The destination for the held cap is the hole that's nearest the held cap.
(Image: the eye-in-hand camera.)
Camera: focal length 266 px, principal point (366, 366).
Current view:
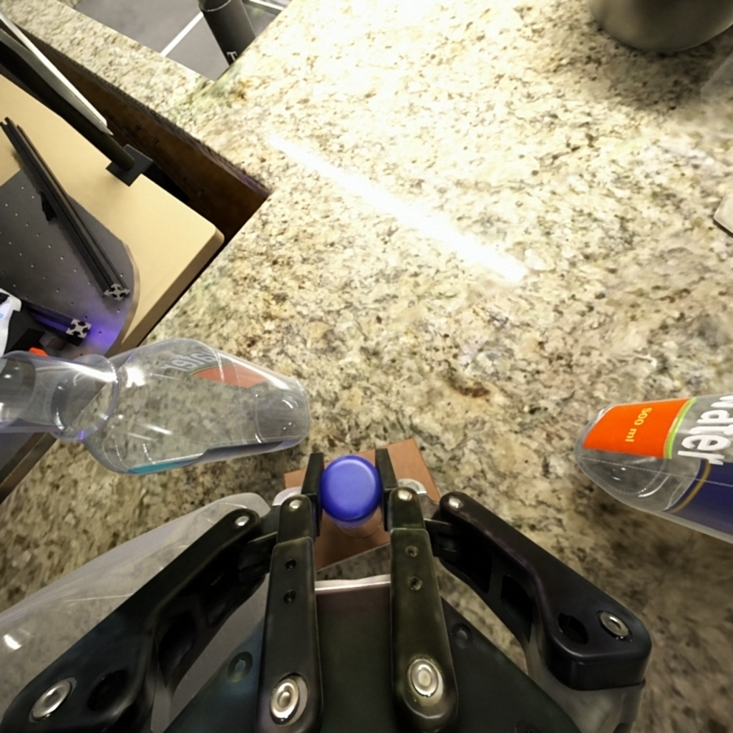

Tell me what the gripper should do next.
Swing the held cap's tail end 3° right and 3° up in the image, pivoting on its leading end. Move the held cap 6.5 mm right and 0.8 mm up in the image. Then slide it straight in.
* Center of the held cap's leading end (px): (350, 494)
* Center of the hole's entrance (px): (358, 507)
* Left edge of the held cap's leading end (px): (321, 494)
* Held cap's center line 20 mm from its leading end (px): (350, 485)
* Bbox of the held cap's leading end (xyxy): [321, 465, 379, 528]
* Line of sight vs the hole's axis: 13°
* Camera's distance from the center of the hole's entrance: 19.2 cm
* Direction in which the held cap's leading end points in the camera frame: [-0.04, 0.60, 0.80]
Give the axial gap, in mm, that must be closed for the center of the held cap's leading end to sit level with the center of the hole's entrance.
Can't tell exactly from nearly end-on: roughly 20 to 40 mm. A side view would settle it.
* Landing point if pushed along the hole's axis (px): (348, 508)
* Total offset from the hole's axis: 6.6 mm
